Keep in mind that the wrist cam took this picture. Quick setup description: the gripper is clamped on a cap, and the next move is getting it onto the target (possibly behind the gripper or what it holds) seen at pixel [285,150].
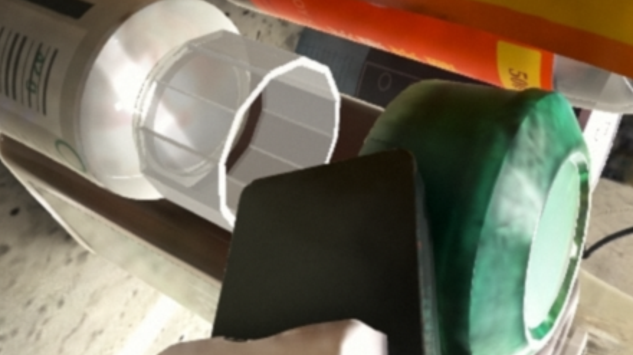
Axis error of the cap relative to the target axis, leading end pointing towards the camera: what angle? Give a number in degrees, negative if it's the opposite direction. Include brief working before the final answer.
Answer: If it were straight, the cap would be seen about 70° from end-on
It's seen about 63° from end-on
Its tail end leans 70 - 63 = 7° nearer to the camera, so its leading end points further from the camera
Final answer: -7
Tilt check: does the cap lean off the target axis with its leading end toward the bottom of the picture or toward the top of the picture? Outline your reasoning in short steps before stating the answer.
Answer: Leading end at (410,208)
20 mm back along its center line: (540,240)
If it were straight, that would be at (536,262)
The difference has a component of 21.3 px toward the top of the picture
At about 7.36 px/mm, that's 21.3 / 7.36 = 2.9 mm
Its tail end leans asin(2.9 / 20) = 8° that way, so its leading end points toward the bottom of the picture
Final answer: down
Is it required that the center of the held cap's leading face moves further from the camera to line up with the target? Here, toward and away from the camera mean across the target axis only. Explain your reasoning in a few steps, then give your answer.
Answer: Leading end at (410,208), target at (285,150)
Gap along the axis ≈ 28.5 mm
Pushed straight on, it lands at (264,146)
Its miss has a component of 20.8 px nearer to the camera
Scale that way ≈ 3.24 px/mm
Offset = 20.8 / 3.24 = 6.4 mm
Final answer: yes
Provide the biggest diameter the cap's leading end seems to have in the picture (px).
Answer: 266
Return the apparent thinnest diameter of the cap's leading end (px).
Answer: 121
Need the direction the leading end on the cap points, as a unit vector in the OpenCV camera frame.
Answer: [-0.85, -0.17, 0.49]
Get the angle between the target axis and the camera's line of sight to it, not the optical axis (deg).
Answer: 57
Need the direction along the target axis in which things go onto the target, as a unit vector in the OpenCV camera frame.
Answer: [-0.85, -0.33, 0.41]
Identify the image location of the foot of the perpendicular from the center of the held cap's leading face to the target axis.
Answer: (426,209)
